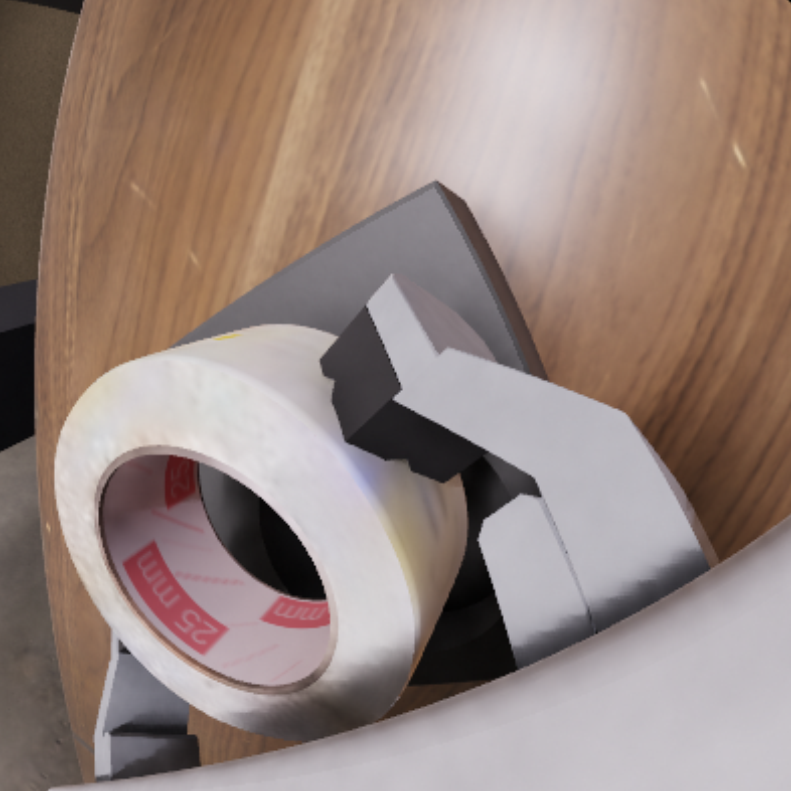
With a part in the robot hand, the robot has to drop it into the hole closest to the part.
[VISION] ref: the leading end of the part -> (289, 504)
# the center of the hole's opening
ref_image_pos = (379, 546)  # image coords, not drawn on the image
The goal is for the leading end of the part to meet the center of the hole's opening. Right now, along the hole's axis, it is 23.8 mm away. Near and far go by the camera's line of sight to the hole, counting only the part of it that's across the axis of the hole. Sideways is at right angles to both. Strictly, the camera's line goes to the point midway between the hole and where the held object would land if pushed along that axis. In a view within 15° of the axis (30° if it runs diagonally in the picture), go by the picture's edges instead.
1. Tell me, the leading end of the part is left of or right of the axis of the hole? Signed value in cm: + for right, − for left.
-2.0
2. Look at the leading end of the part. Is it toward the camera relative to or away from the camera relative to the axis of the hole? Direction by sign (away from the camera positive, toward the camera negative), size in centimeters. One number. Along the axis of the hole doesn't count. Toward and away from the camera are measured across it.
-1.3
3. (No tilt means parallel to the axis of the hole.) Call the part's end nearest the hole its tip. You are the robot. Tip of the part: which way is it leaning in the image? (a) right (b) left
a
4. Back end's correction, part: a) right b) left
a
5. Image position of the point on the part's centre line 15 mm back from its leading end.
(245, 542)
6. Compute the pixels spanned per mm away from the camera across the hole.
3.3
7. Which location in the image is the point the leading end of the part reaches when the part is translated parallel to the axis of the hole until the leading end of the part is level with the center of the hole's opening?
(338, 457)
